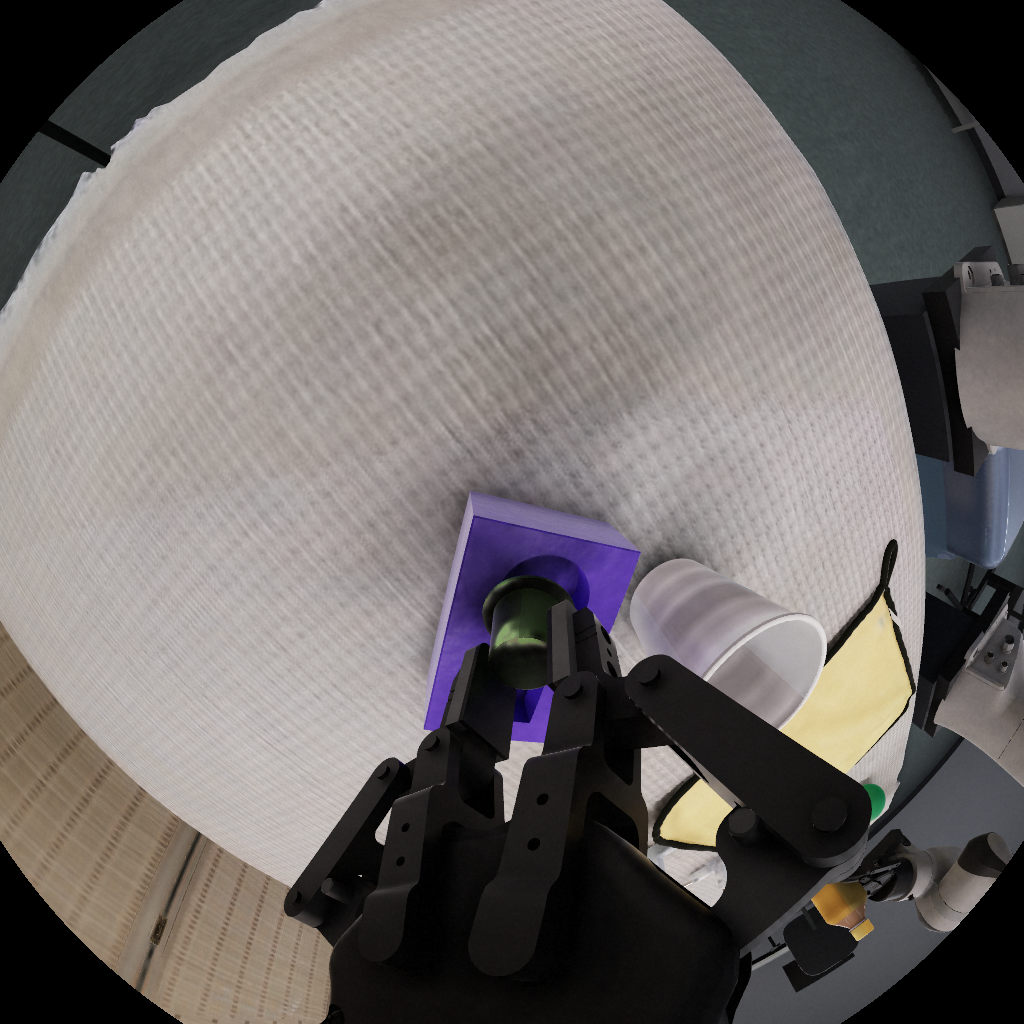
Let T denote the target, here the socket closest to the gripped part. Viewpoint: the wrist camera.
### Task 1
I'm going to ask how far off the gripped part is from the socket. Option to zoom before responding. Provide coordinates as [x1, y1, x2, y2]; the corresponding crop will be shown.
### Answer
[400, 510, 610, 720]
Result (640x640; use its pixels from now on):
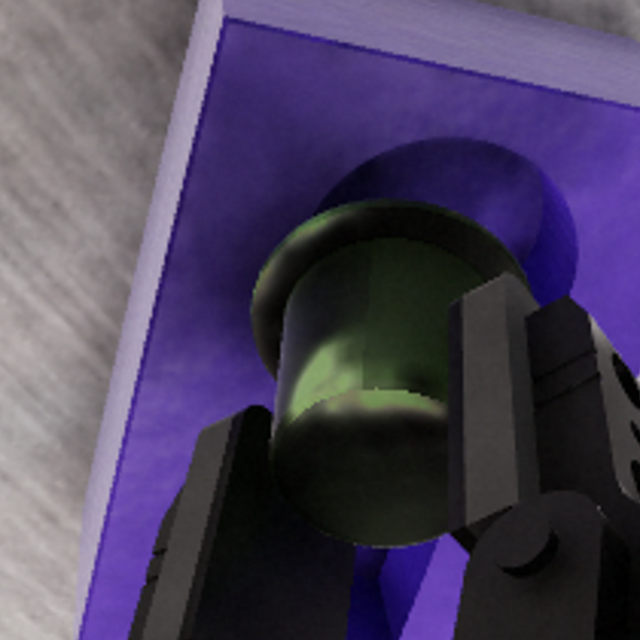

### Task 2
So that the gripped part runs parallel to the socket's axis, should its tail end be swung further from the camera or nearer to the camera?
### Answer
nearer

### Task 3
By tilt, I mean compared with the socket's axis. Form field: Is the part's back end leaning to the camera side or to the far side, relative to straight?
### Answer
The back end leans 2° to the far side.

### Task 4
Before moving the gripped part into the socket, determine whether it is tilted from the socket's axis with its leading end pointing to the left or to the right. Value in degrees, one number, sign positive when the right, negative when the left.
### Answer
13

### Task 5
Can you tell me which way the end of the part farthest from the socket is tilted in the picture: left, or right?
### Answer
Left
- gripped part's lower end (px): (393, 318)
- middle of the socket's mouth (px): (439, 271)
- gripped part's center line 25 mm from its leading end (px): (383, 453)
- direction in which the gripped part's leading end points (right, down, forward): [0.07, -0.36, 0.93]
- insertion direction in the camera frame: [-0.12, -0.27, 0.96]
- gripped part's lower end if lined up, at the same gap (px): (452, 302)
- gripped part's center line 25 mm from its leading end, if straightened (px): (431, 434)
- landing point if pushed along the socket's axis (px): (382, 287)
